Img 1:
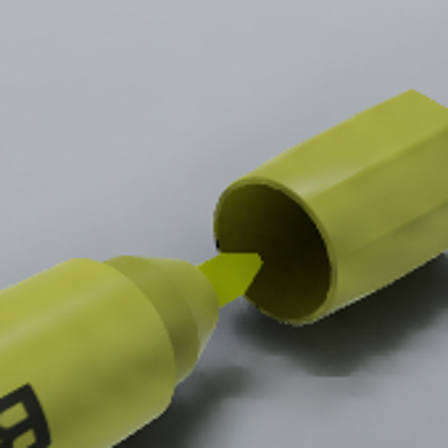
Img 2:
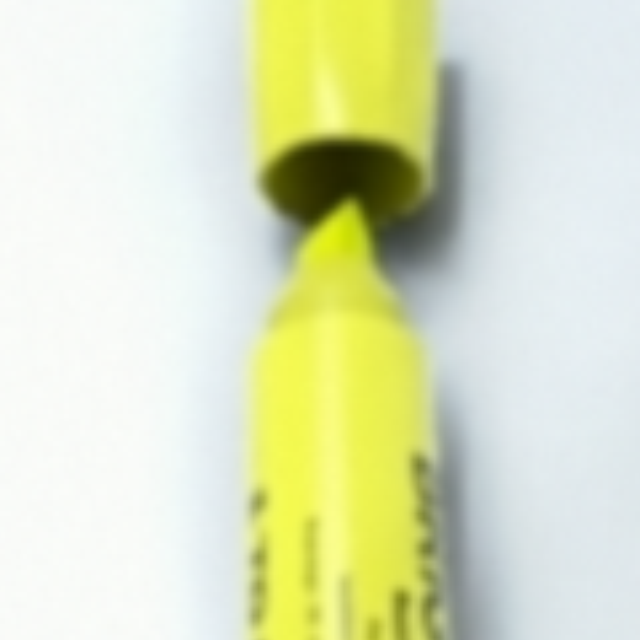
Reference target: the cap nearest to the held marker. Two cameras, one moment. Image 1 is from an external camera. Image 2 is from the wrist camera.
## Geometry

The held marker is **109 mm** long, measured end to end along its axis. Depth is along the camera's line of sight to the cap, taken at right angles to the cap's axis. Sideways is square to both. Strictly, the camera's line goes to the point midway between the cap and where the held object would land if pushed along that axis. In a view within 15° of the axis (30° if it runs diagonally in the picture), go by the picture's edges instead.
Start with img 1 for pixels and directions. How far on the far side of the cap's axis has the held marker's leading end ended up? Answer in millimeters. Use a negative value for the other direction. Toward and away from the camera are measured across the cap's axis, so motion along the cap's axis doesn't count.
0.6
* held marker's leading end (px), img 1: [248, 263]
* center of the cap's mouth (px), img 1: [273, 252]
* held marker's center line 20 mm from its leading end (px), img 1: [69, 362]
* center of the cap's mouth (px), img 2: [343, 184]
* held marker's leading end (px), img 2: [337, 209]
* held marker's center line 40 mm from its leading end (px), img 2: [351, 615]
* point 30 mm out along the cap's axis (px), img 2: [347, 477]
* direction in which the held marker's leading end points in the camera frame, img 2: [-0.05, -0.78, 0.62]
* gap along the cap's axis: 2.6 mm
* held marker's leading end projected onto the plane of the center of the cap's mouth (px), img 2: [337, 185]
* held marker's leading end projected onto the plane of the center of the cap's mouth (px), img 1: [268, 252]
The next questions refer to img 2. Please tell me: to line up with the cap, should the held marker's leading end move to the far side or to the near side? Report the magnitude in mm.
near side, 0.3 mm
